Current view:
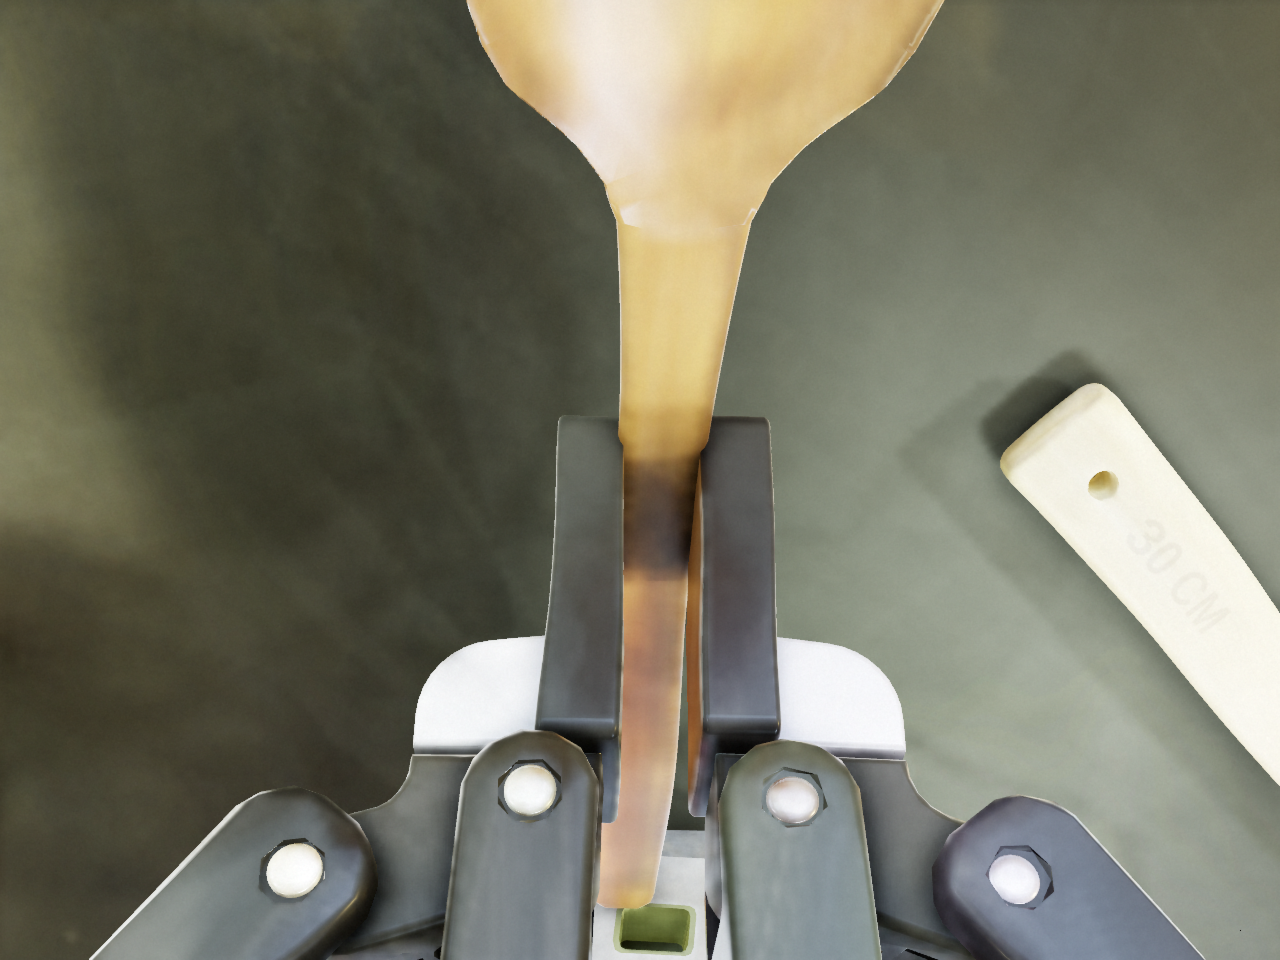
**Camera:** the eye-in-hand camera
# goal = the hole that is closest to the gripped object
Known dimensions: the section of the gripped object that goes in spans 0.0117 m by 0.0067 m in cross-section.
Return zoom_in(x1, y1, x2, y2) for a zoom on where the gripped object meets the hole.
zoom_in(510, 700, 770, 960)
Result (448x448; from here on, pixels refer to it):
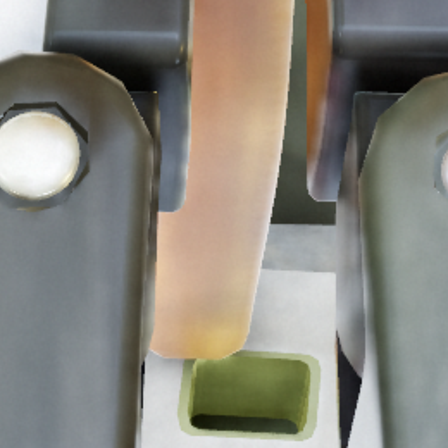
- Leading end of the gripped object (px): (194, 334)
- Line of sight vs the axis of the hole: 19.4 degrees
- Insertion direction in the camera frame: [-0.04, 0.62, 0.78]
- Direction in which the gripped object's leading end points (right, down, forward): [-0.04, 0.63, 0.78]
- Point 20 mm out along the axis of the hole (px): (260, 324)
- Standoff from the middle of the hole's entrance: 1.1 mm
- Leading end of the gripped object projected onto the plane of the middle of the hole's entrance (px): (194, 337)
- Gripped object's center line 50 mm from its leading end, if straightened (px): (213, 130)
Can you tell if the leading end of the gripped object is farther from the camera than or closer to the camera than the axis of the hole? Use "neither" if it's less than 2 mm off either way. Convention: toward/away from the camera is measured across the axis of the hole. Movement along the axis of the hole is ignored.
Farther
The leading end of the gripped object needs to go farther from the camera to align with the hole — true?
No
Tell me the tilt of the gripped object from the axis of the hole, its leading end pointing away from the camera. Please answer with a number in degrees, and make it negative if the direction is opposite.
-0.8
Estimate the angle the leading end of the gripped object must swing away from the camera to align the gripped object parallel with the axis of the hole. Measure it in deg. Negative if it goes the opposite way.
+0.8
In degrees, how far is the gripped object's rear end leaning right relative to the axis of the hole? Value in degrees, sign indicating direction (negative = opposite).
-0.1
